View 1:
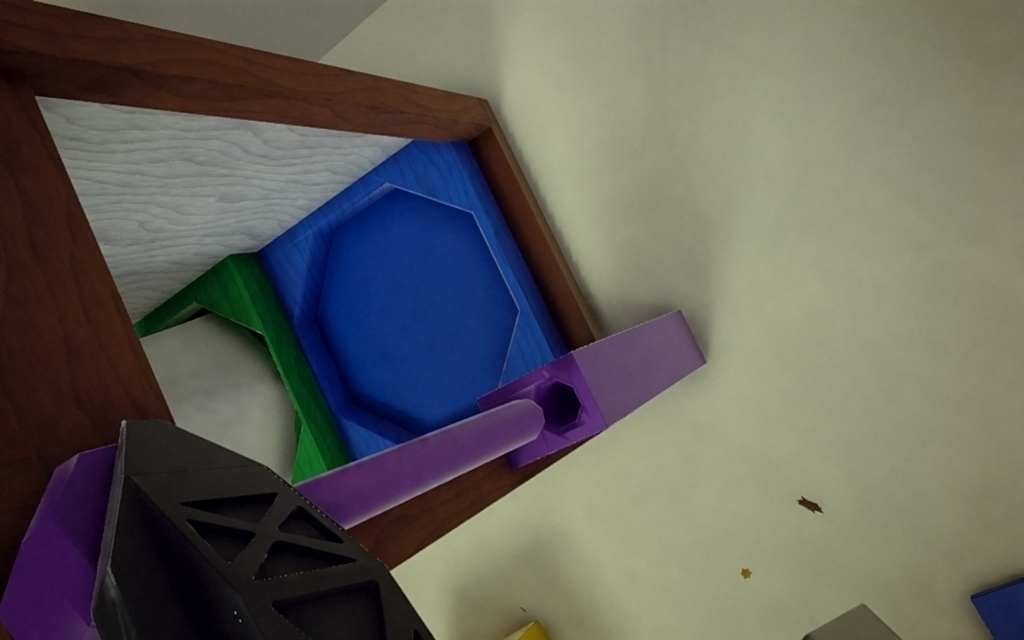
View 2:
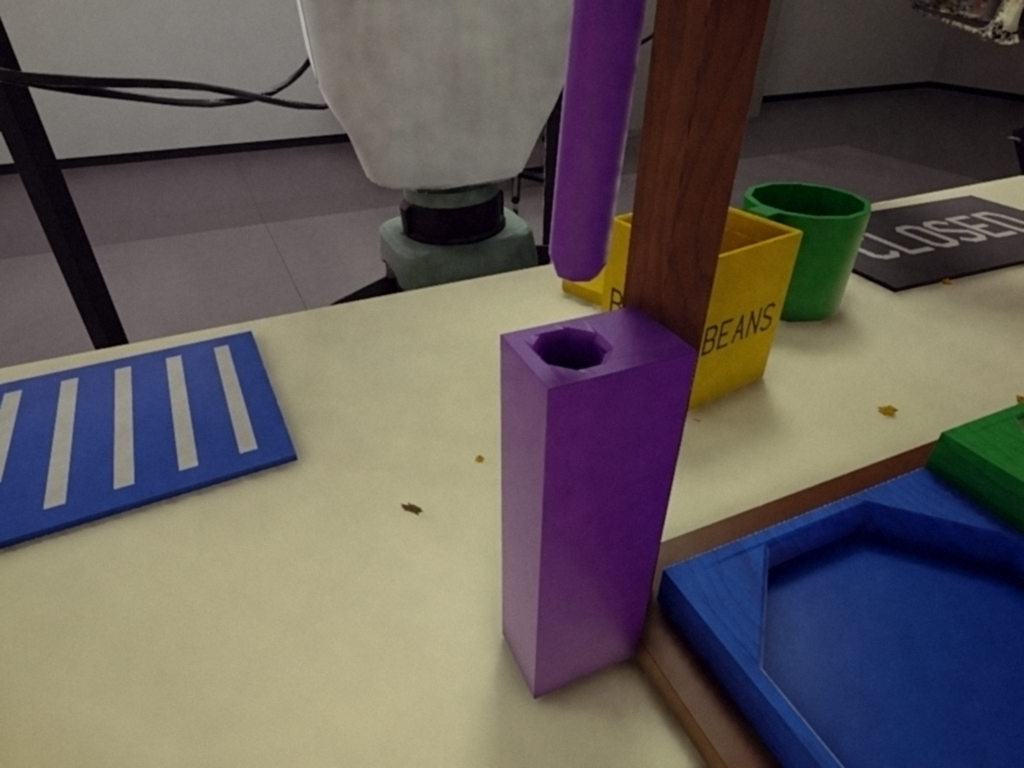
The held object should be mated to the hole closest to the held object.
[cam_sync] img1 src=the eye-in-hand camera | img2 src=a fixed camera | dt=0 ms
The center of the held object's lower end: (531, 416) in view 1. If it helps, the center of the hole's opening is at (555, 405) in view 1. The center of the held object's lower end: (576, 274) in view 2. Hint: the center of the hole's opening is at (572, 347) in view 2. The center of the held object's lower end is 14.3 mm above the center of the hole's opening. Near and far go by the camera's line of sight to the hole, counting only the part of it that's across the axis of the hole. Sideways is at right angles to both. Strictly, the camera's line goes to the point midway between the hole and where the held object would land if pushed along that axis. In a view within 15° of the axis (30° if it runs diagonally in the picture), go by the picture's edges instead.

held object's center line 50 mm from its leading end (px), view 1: (395, 474)
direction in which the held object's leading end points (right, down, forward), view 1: [0.50, -0.11, 0.86]
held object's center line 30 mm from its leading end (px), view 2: (600, 72)
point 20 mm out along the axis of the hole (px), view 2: (579, 240)
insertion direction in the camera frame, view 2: [0.00, 0.83, 0.56]
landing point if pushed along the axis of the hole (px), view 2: (571, 349)
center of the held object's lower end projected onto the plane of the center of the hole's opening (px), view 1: (556, 403)

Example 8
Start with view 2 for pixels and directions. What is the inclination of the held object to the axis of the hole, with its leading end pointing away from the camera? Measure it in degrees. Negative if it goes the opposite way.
0.6

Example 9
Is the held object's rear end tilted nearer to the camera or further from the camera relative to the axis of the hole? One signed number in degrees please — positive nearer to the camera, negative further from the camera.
0.6

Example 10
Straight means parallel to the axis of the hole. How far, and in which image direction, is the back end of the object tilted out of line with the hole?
2.8° to the right

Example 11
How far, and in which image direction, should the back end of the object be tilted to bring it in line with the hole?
2.8° to the left

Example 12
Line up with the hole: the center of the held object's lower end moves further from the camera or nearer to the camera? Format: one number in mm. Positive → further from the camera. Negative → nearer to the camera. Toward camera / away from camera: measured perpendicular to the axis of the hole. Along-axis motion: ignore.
1

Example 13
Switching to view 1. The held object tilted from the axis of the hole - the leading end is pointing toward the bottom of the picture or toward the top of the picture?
down

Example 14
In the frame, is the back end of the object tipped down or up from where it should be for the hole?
up

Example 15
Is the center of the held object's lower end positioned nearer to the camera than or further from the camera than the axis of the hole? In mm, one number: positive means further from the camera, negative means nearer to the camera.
0

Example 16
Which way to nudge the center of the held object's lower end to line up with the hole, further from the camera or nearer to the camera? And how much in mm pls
0 mm
